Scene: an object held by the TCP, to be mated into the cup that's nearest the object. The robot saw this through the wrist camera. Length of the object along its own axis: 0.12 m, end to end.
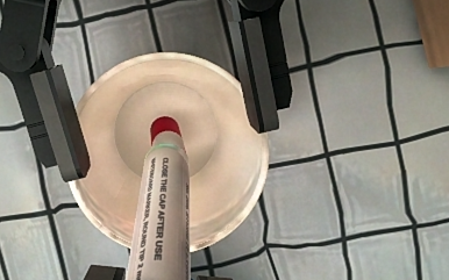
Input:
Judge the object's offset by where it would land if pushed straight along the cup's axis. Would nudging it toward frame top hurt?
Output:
Yes
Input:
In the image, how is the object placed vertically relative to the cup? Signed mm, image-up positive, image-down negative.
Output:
+4.7 mm
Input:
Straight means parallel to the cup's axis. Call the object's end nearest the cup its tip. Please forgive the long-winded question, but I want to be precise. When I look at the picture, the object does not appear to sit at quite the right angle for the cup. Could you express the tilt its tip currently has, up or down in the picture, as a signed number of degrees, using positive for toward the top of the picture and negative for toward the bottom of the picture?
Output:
+20°
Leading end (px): (168, 144)
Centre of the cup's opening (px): (167, 156)
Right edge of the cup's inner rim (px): (262, 155)
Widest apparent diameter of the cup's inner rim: 191 px
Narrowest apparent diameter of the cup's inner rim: 186 px
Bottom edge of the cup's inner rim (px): (167, 249)
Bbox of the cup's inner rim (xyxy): [72, 61, 261, 248]
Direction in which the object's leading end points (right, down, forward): [0.03, -0.43, 0.90]
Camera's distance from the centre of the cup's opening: 18.9 cm
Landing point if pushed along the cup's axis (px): (168, 143)
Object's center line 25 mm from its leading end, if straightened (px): (168, 153)
